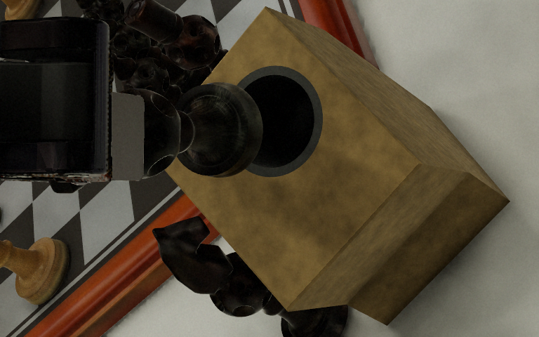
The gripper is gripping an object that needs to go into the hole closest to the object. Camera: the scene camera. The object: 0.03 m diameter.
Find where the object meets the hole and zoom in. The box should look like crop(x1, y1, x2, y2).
crop(70, 0, 380, 310)
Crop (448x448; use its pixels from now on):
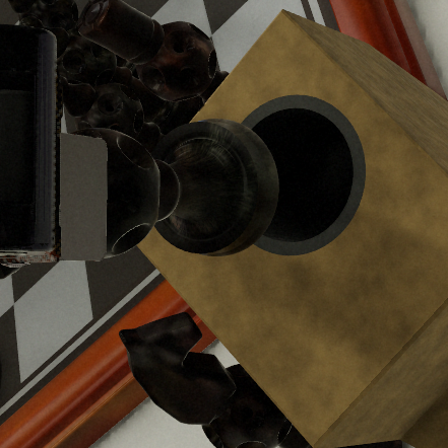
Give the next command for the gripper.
Swing the object's back end 5.1 degrees toward the top of the picture, pivoting on its leading end. Shift the object 5.9 mm toward the top of the picture and 2.0 mm to the near side. Then guide it straight in.
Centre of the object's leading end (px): (219, 187)
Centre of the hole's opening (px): (291, 175)
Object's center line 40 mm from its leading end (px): (120, 188)
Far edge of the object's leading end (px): (161, 176)
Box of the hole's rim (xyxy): [233, 108, 353, 242]
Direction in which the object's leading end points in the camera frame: [0.45, -0.03, 0.89]
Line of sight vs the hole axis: 27.7 degrees
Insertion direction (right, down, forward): [0.46, 0.06, 0.89]
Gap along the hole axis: 28.2 mm
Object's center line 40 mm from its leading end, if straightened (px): (119, 169)
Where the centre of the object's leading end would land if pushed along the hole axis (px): (279, 198)
